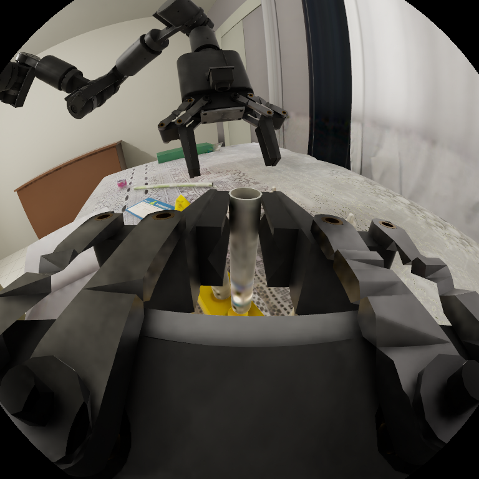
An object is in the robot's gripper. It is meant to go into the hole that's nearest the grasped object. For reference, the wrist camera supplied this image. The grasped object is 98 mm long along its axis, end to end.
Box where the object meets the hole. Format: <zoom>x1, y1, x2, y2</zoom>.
<zoom>190, 240, 290, 340</zoom>
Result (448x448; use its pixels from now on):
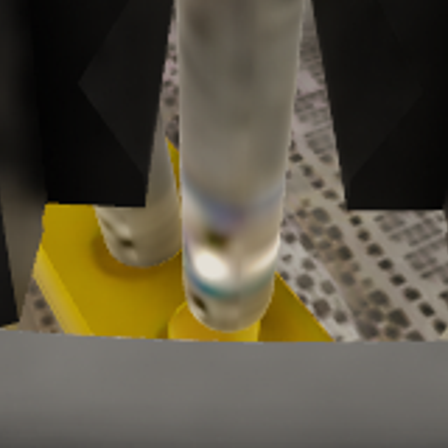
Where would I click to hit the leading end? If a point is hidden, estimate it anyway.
(227, 306)
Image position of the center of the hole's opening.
(213, 329)
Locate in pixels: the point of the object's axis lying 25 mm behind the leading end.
(231, 220)
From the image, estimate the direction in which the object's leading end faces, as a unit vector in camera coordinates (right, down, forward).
[-0.02, 0.81, 0.59]
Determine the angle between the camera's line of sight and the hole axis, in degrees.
33.0
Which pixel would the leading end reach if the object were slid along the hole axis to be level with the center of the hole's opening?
(228, 317)
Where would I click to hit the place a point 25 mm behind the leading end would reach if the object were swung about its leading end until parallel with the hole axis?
(218, 220)
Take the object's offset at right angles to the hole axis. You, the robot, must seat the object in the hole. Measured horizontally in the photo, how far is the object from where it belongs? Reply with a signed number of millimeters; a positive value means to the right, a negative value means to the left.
+3.0 mm
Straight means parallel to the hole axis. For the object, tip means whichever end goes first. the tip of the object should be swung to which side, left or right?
right
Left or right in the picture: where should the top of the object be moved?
Left
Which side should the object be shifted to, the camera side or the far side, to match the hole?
The camera side, 2.1 mm.
